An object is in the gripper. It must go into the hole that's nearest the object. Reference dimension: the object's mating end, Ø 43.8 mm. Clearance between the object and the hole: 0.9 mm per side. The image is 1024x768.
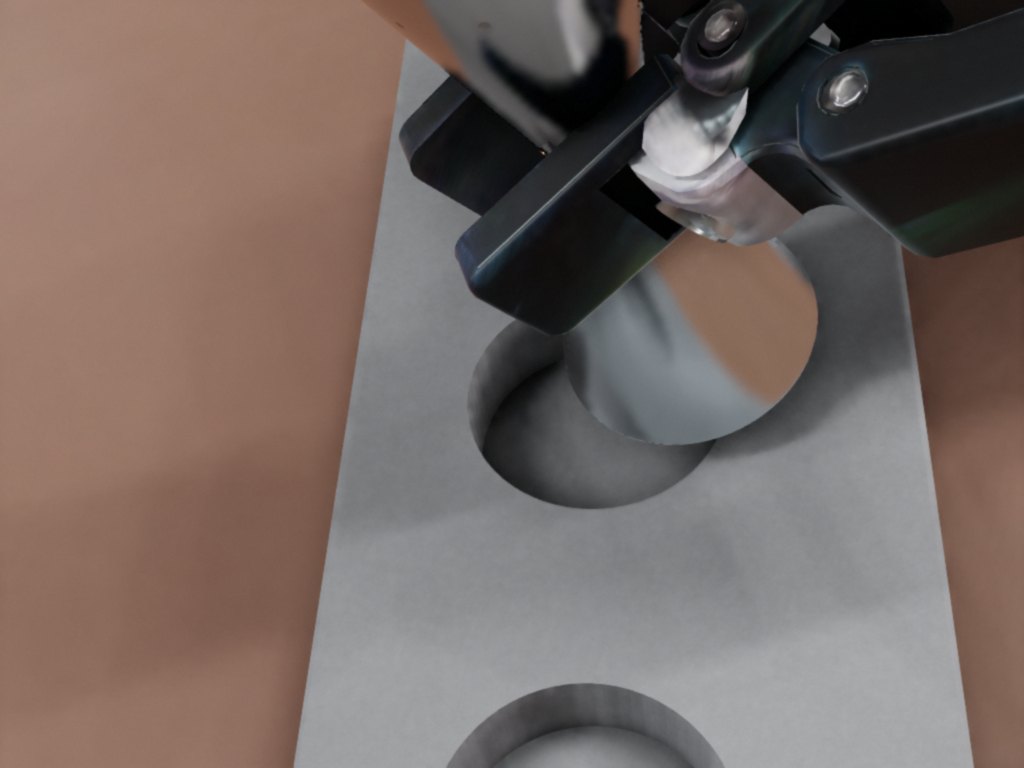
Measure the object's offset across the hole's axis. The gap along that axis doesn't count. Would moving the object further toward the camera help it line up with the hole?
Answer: Yes
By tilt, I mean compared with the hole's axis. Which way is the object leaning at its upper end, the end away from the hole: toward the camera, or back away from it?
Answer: Toward the camera
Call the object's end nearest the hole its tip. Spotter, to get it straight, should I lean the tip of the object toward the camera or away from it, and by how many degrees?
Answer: Toward the camera, 5°
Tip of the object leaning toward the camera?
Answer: No
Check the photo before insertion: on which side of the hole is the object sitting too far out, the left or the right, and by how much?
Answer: The right, 16.4 mm
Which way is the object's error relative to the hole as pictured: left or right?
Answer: Right
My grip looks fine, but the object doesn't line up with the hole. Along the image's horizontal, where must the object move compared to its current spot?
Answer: To the left of it.
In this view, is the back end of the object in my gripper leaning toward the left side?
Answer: Yes
